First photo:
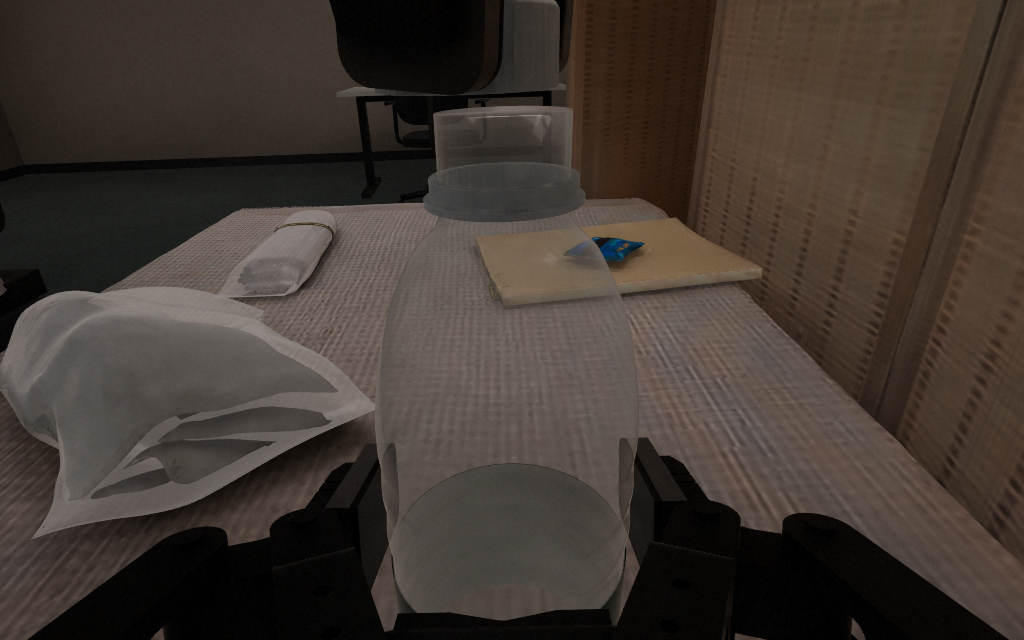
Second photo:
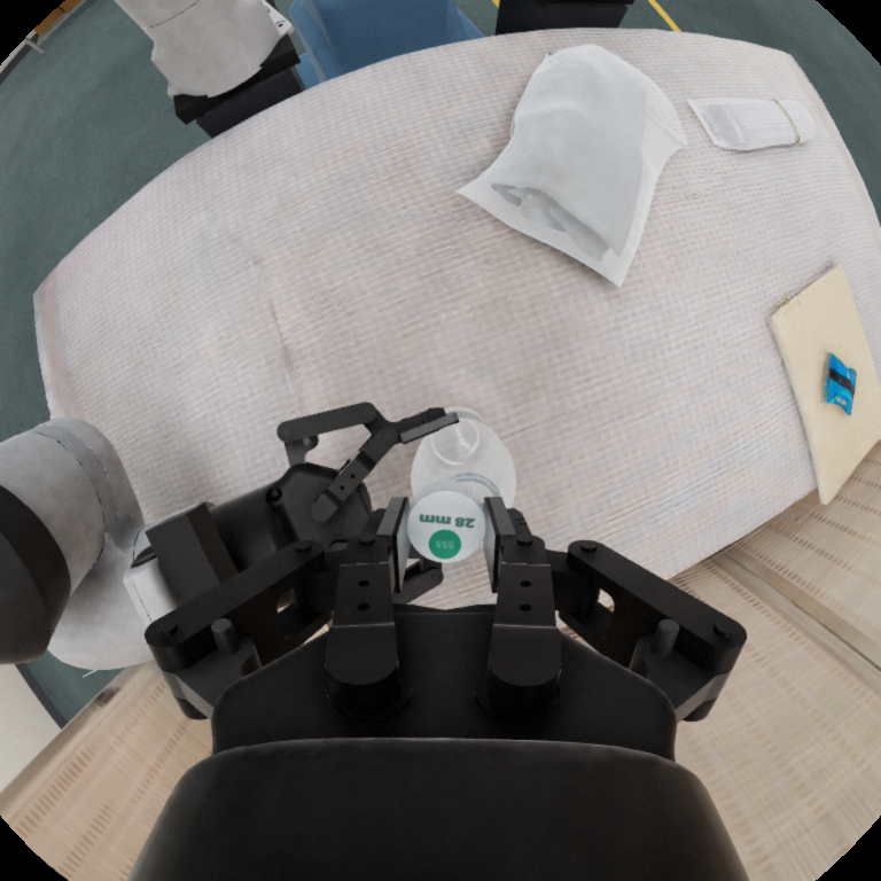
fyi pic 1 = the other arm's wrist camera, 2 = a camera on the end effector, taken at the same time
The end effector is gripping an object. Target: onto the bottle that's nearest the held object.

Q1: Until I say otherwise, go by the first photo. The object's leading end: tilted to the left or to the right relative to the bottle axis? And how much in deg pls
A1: 0 deg
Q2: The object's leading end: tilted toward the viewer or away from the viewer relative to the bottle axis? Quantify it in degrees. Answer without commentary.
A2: 0 deg
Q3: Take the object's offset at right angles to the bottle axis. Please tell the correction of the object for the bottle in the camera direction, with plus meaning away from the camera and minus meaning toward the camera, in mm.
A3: +8.0 mm
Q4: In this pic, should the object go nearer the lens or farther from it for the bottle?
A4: Farther
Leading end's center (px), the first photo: (467, 90)
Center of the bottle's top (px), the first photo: (503, 110)
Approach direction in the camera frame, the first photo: [0.02, 0.91, 0.42]
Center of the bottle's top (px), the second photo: (469, 518)
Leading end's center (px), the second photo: (446, 516)
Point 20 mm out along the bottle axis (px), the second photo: (472, 536)
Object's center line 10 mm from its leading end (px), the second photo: (446, 524)
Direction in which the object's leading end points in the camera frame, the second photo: [0.01, -0.14, 0.99]
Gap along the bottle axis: 4.2 mm
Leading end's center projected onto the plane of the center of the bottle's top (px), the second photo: (446, 513)
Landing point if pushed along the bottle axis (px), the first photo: (469, 115)
